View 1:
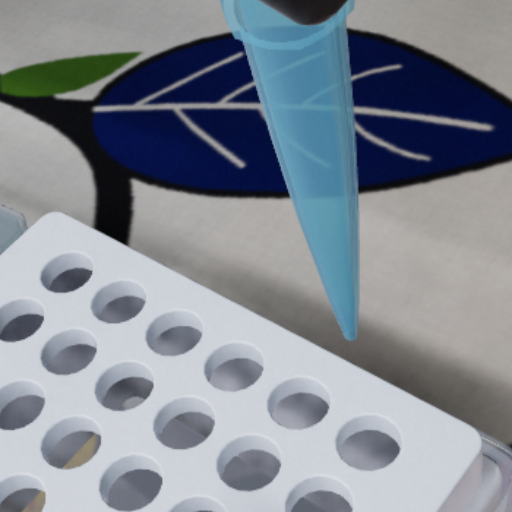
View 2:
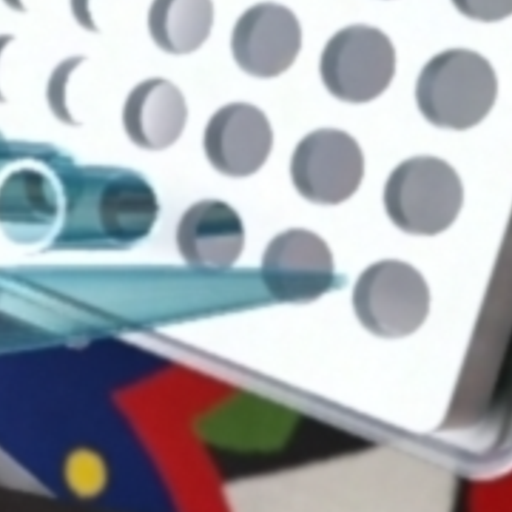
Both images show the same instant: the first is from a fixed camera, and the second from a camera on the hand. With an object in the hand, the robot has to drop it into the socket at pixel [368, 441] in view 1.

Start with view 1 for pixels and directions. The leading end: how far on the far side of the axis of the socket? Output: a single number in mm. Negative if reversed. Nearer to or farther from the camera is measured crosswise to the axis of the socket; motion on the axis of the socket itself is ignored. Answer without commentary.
+3.6
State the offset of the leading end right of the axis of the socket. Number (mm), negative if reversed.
-1.1
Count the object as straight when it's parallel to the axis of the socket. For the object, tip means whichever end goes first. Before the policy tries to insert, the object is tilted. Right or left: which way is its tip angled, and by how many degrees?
Right, 2 degrees
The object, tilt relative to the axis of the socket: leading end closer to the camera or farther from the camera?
farther
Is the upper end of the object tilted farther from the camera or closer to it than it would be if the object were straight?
closer
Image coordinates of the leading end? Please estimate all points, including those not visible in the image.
(350, 334)
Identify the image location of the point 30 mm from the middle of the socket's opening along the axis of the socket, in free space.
(357, 283)
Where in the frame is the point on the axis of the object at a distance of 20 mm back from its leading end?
(334, 244)
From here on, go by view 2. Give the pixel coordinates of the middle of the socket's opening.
(391, 299)
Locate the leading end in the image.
(343, 280)
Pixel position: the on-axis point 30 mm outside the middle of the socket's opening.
(242, 310)
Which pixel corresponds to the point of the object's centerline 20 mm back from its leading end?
(191, 293)
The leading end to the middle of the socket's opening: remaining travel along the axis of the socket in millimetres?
17.0 mm
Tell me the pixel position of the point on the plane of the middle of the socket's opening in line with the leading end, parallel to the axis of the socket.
(421, 276)
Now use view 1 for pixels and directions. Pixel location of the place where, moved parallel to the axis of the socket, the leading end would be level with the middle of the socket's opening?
(357, 416)
